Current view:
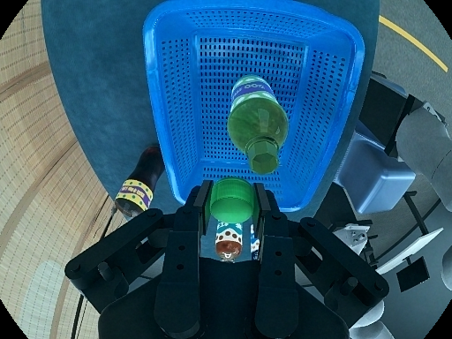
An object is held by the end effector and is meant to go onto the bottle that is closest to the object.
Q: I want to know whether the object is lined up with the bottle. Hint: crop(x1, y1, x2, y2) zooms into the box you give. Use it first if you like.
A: crop(160, 110, 300, 250)
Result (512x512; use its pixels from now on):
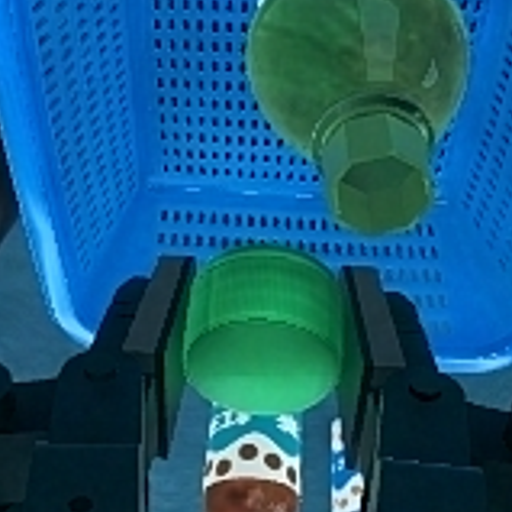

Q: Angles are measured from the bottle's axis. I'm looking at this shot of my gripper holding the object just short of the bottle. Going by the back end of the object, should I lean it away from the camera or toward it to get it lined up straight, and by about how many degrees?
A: Away from the camera, 4°

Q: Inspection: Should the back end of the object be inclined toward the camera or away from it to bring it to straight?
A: The back end should be inclined 4° away from the camera.

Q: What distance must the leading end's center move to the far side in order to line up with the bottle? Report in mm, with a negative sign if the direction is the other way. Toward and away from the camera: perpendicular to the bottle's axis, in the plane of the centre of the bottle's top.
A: -5.4

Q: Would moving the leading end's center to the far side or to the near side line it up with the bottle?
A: Near side
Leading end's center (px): [266, 301]
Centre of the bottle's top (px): [381, 196]
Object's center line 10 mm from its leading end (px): [263, 338]
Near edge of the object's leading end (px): [258, 242]
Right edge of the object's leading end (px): [342, 298]
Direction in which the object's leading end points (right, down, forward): [0.07, -0.62, 0.78]
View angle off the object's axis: 46 degrees
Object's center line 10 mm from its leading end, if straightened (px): [264, 340]
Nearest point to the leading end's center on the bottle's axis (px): [392, 277]
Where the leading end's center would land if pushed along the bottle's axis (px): [270, 220]
